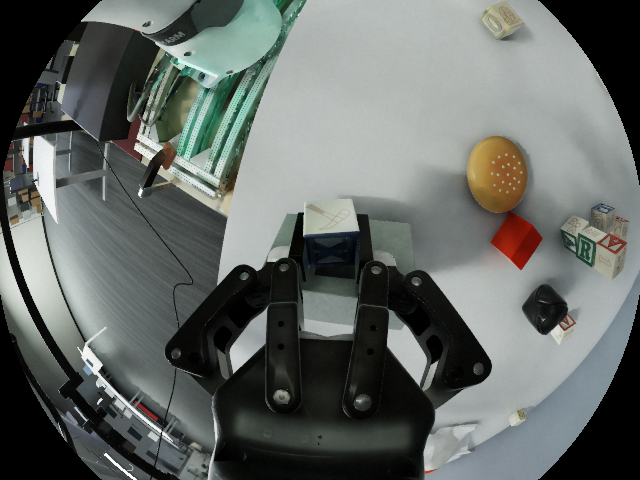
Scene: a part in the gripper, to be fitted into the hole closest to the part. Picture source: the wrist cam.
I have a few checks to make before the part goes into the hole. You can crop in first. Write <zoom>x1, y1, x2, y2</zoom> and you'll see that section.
<zoom>280, 190, 390, 300</zoom>
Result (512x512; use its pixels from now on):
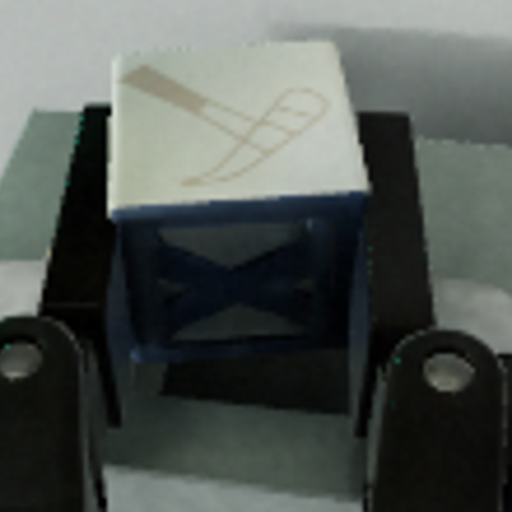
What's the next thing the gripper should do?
Twist the part 13° clockwise, as seen from its back end. Move the part 4 mm to the right and 5 mm toward the viewer. Then push it straight in.
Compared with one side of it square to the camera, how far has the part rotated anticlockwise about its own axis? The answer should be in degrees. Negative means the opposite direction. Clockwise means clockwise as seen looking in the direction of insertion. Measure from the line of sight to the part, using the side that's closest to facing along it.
3
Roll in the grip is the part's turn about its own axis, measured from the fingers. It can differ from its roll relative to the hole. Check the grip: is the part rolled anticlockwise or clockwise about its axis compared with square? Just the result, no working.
anticlockwise
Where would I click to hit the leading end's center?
[237, 274]
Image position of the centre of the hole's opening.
[266, 311]
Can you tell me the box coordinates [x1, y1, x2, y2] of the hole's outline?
[129, 219, 386, 420]
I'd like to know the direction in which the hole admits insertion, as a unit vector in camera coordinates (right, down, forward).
[0.06, 0.70, 0.71]
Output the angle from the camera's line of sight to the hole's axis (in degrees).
40°
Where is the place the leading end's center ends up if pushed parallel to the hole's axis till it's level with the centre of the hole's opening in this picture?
[237, 283]
